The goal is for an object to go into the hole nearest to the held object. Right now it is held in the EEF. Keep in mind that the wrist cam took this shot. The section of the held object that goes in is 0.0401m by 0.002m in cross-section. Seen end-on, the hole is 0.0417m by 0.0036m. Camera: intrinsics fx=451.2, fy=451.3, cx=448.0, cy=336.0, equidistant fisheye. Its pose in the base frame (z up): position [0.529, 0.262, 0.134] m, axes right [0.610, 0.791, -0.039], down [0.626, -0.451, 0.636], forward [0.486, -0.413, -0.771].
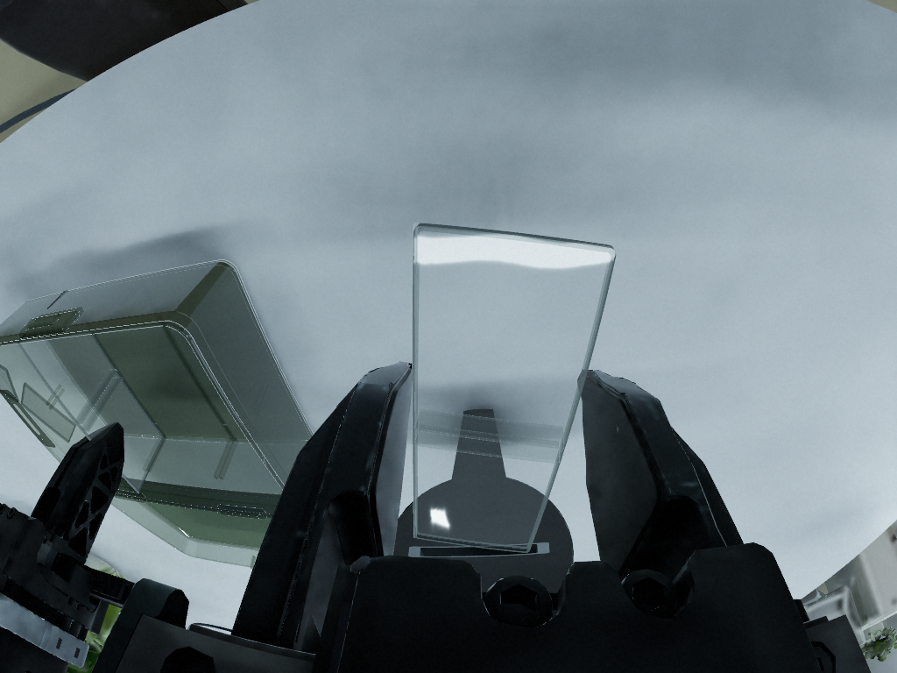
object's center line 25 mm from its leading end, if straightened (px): [465, 511]
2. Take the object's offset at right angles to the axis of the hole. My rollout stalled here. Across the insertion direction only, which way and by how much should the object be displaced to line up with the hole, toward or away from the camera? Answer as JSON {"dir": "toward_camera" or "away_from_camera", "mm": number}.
{"dir": "toward_camera", "mm": 0.8}
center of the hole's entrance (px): [478, 551]
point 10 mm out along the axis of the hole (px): [476, 539]
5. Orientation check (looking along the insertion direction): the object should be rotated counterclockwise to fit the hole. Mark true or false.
True
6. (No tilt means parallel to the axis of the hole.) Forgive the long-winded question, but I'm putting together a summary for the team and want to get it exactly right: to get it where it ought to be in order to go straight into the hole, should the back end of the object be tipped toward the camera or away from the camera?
Toward
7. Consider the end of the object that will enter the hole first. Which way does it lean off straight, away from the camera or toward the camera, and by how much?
Toward the camera, 5°
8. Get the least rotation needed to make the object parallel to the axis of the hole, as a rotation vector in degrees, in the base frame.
[3, 6, 9]
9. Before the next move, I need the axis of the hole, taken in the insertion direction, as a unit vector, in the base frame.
[0.86, -0.51, 0.00]
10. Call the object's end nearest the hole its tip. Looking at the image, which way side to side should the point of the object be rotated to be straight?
Right
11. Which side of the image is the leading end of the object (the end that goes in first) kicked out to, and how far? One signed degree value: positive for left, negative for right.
10°
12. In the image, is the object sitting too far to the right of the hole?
No
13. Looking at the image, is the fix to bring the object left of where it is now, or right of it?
The fix is to bring it right.
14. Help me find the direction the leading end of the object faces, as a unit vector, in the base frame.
[0.76, -0.64, 0.12]
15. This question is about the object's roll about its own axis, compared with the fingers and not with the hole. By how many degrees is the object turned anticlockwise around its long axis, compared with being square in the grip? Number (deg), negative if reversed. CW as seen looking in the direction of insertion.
-5
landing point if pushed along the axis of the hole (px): [472, 550]
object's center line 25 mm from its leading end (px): [478, 503]
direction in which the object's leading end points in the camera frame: [-0.05, 0.84, 0.54]
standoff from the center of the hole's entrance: 5.1 mm
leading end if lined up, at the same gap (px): [477, 545]
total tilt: 11°
